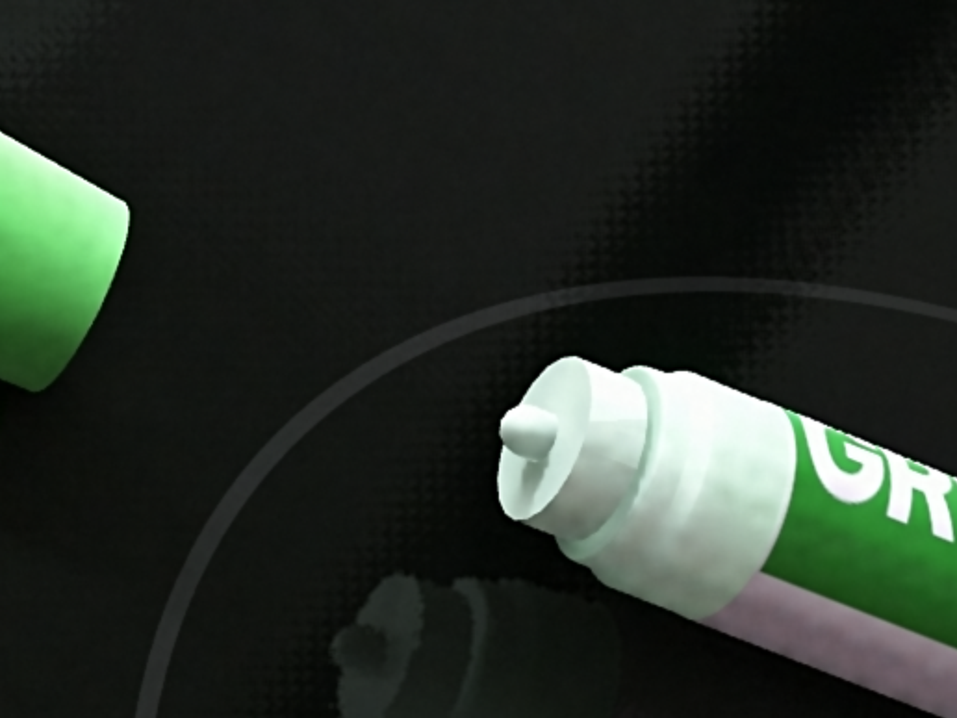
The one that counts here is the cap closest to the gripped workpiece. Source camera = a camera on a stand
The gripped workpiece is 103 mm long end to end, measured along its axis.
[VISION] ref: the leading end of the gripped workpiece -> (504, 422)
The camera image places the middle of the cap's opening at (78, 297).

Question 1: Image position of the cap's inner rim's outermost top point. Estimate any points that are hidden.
(120, 210)

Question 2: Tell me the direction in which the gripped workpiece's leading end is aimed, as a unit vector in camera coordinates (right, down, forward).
[-0.83, -0.34, -0.44]

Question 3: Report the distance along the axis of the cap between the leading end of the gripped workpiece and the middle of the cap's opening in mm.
34.6 mm

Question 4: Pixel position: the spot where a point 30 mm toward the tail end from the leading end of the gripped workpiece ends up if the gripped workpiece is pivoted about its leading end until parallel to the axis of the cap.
(836, 582)

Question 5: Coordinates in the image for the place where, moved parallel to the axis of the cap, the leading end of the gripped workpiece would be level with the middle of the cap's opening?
(107, 230)

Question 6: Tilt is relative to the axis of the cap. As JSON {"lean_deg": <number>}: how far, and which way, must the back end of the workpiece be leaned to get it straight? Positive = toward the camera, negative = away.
{"lean_deg": 9}

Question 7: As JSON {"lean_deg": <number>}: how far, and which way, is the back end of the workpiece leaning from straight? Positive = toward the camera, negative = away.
{"lean_deg": -9}

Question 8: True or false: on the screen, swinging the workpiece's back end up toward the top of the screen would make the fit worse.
True
